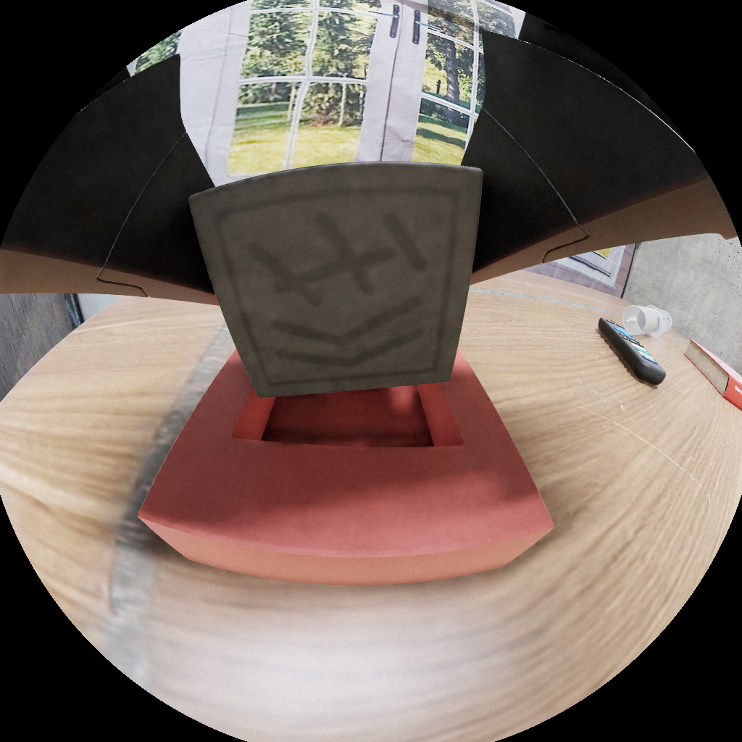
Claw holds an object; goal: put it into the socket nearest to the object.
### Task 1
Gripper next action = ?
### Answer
Swing the object's upper end 6.7 degrees right and 9.9 degrees to the far side, pivoting on its leading end. Twist it 2.9 degrees clockwise, as seen from its upper end. Move the object 1.13 cm to the near side. Then guide it straight in.

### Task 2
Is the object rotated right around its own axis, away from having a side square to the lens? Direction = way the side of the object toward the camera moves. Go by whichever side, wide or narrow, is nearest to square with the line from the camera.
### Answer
no
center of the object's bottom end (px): [350, 330]
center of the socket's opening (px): [349, 372]
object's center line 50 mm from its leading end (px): [336, 172]
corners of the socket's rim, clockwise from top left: [284, 329], [419, 335], [464, 445], [230, 437]
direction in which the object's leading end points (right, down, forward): [0.03, 0.73, 0.69]
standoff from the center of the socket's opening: 0.93 cm
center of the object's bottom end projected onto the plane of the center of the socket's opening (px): [349, 354]
